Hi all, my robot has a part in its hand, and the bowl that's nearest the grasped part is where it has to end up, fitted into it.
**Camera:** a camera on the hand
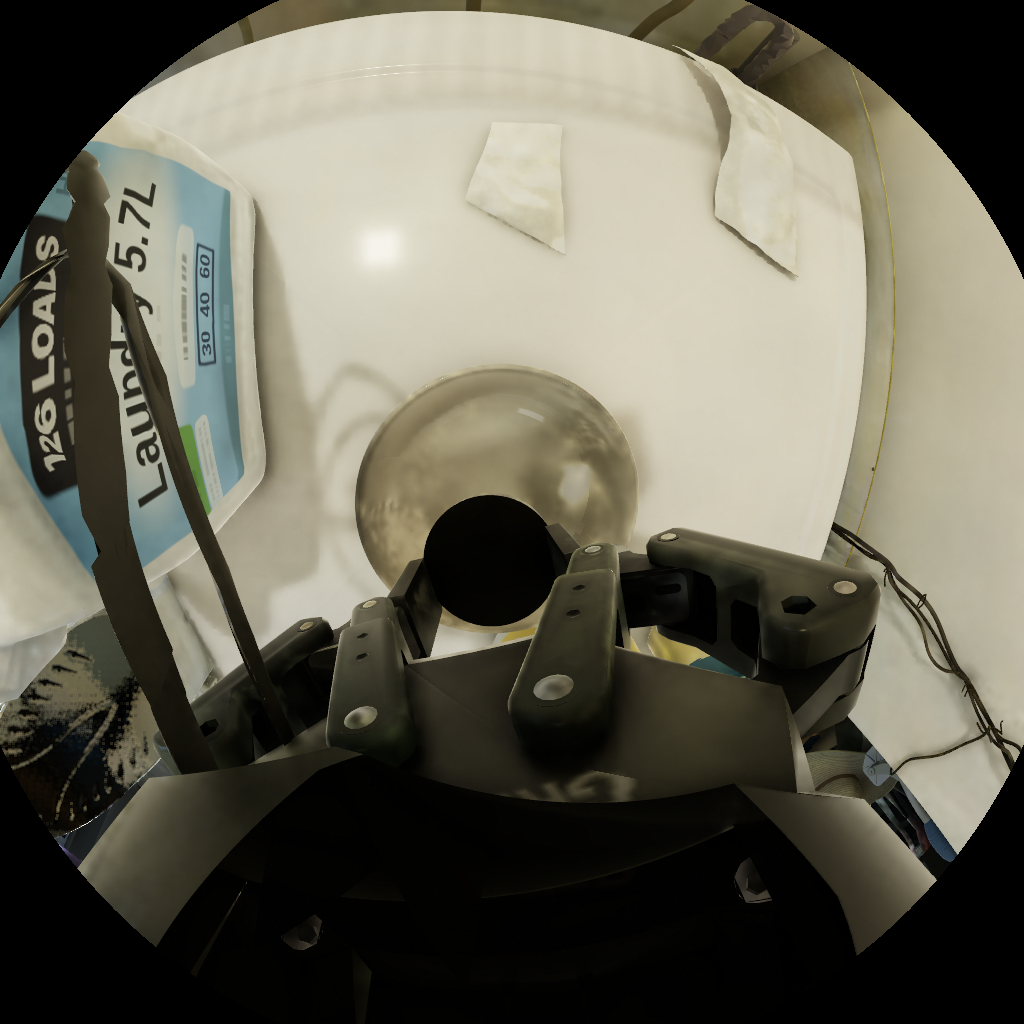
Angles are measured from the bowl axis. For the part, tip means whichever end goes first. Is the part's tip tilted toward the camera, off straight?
No.

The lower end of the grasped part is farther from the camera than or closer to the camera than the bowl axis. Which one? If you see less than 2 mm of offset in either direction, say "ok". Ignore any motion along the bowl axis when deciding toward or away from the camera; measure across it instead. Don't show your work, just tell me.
ok

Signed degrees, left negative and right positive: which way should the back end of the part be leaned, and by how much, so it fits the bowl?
+4°

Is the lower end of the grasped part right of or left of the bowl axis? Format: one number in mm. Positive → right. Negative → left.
-8.5

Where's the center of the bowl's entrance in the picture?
(502, 516)

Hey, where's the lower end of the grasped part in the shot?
(492, 554)

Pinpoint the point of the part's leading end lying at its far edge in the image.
(505, 611)

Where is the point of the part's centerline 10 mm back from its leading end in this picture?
(491, 560)

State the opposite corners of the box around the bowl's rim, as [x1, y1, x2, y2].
[360, 370, 635, 629]

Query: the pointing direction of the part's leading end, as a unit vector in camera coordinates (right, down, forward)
[-0.01, -0.11, 0.99]

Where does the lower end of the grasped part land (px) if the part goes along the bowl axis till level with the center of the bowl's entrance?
(485, 521)

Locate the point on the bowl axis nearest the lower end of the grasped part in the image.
(512, 549)
